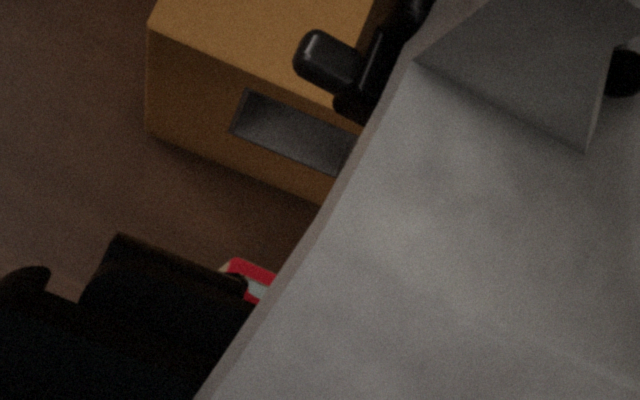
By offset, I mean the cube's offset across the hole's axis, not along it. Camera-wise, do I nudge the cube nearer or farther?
nearer
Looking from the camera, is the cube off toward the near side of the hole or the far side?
Far side
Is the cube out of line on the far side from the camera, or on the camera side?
On the far side from the camera, 19.0 mm.
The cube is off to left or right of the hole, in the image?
Right
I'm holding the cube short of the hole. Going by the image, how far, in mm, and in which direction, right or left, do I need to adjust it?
6.8 mm, left
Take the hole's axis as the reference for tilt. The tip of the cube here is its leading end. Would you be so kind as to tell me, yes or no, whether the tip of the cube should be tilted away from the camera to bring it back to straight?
No
